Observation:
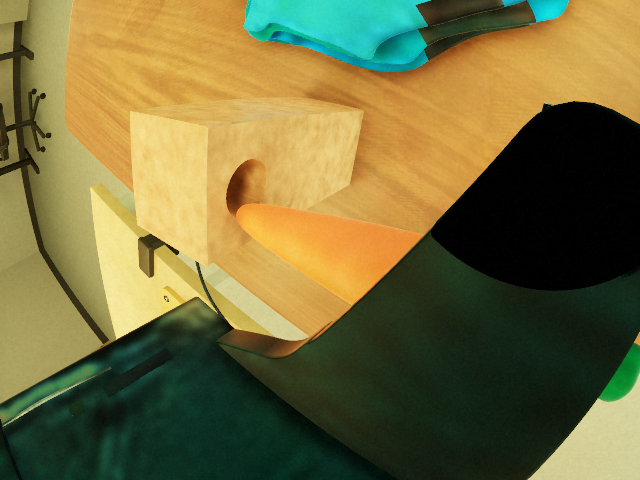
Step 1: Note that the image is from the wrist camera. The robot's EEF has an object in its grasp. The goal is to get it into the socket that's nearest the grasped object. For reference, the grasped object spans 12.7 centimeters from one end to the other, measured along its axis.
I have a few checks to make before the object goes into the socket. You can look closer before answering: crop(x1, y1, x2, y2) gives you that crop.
crop(180, 70, 410, 300)
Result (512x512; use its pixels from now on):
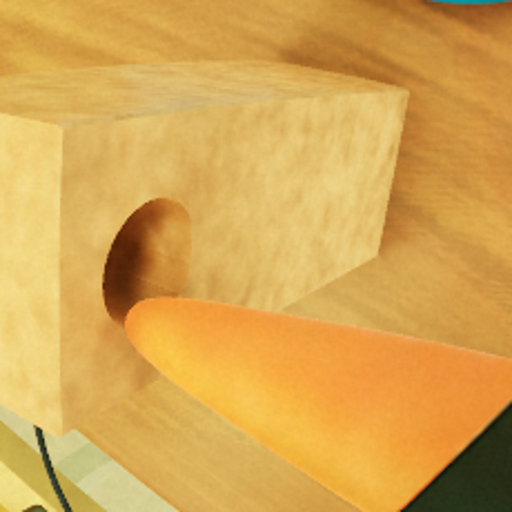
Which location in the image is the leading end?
(130, 316)
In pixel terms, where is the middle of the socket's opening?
(150, 265)
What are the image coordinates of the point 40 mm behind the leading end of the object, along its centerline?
(403, 429)
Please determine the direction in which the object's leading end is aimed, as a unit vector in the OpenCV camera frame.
[-0.88, -0.36, 0.31]
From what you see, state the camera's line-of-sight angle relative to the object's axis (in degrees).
57°
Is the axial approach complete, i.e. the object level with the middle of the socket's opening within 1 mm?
Yes
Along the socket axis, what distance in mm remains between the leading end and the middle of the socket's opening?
0 mm
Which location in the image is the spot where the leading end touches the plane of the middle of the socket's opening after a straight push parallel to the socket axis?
(130, 316)
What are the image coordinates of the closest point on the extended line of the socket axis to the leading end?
(151, 265)
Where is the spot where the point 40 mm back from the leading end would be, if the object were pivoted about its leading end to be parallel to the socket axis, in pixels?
(399, 429)
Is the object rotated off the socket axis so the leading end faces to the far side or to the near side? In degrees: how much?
Near side, 3°
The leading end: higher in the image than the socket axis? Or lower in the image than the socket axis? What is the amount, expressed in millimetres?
Lower, 7 mm
